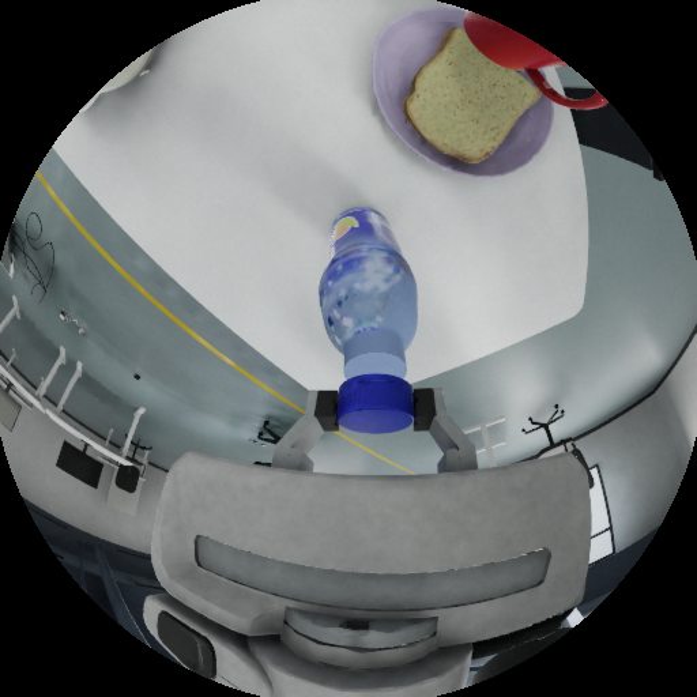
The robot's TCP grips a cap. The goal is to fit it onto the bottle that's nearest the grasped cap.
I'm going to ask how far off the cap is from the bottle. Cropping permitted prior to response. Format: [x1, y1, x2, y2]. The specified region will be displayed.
[310, 310, 450, 450]
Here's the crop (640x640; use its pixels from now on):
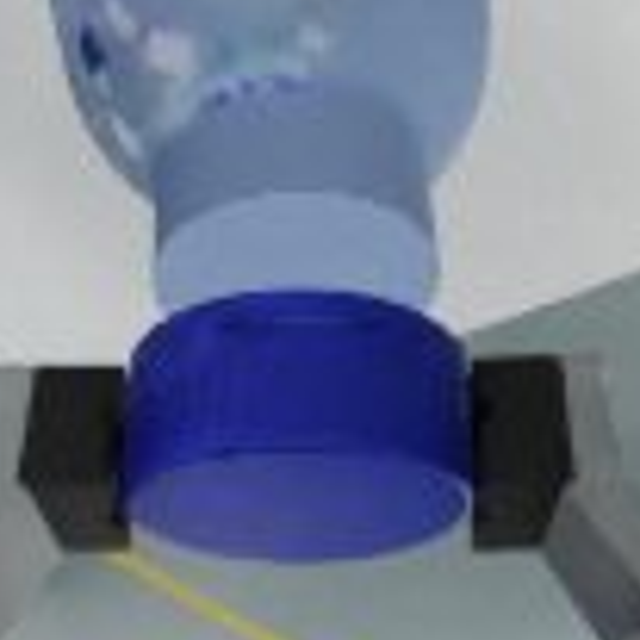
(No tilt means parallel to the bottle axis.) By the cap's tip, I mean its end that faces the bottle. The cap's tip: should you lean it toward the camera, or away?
away
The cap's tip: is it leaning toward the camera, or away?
toward
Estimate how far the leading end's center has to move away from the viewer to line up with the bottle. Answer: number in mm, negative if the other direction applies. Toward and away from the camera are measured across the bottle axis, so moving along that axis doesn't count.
-7
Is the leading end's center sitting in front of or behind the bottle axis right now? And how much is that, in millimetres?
7 mm behind
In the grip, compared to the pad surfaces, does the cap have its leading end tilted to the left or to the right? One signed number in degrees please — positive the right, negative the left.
-1
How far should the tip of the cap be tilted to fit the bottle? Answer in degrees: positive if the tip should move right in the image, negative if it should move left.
-4°
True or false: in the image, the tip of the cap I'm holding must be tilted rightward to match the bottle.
False
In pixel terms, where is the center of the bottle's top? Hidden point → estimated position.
(297, 286)
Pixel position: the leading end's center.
(299, 374)
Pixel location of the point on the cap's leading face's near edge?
(291, 286)
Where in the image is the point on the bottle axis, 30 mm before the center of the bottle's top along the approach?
(313, 517)
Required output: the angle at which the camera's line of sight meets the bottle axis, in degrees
54
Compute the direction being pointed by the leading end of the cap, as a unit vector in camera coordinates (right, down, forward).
[0.06, -0.80, 0.60]
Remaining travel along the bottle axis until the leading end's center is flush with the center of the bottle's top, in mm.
8 mm
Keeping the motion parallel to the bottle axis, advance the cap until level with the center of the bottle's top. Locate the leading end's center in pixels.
(295, 318)
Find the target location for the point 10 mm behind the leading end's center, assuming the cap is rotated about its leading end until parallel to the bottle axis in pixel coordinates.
(304, 448)
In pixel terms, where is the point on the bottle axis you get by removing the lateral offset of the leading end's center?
(301, 343)
